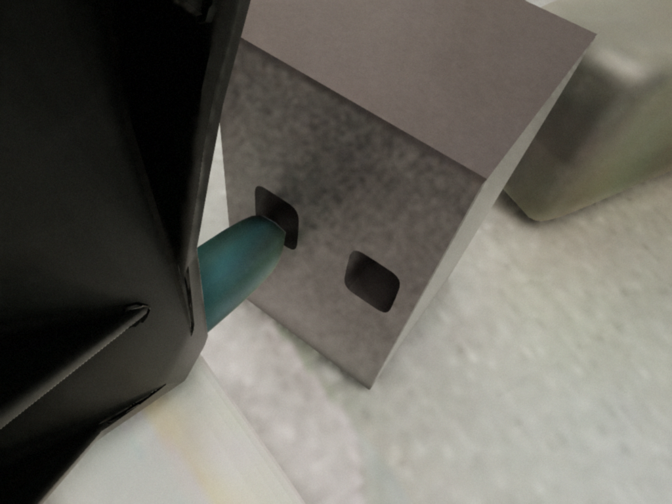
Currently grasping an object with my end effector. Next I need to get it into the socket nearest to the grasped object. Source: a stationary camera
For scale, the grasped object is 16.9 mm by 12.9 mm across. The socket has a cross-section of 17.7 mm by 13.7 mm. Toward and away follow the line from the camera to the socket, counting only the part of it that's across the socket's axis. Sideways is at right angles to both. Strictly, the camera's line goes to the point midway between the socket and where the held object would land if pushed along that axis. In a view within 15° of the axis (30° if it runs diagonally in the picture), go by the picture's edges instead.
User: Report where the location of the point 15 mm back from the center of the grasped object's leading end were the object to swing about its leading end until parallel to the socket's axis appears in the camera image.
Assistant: (234, 272)

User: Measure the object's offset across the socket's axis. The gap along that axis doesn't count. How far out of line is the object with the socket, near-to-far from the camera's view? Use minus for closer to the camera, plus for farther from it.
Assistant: +5.4 mm

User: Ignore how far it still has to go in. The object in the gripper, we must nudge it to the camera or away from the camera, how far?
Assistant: To the camera, 5.4 mm.

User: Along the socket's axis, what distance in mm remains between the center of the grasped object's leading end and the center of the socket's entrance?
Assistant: 0.6 mm

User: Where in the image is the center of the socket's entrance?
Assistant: (276, 219)

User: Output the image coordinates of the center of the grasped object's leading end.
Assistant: (274, 234)

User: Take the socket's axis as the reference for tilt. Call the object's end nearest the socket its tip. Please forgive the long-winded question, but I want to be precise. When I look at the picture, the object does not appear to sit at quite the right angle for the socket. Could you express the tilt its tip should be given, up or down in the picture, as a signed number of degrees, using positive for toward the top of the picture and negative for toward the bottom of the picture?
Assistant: +5°

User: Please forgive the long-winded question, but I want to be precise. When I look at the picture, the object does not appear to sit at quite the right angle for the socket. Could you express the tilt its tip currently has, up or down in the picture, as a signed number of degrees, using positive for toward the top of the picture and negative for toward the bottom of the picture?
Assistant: -5°

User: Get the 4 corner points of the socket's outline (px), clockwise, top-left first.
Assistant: (254, 181), (300, 211), (296, 253), (255, 225)

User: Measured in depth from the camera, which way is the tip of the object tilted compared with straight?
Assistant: Away from the camera

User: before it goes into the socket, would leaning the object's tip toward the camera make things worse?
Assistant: no

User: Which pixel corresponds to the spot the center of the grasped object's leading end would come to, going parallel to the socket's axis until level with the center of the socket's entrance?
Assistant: (275, 233)

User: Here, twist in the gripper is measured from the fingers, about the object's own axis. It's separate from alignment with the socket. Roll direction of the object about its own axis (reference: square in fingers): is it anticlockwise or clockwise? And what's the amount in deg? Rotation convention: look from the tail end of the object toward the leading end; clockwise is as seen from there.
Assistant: 6° clockwise

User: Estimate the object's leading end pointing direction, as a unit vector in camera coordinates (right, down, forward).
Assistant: [0.56, -0.52, 0.64]

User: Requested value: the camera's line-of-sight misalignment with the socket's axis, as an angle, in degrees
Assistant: 61

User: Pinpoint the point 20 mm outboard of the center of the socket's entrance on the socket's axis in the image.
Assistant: (219, 271)

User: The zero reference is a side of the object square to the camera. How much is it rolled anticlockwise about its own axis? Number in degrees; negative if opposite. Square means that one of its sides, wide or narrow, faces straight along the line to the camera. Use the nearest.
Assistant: 23
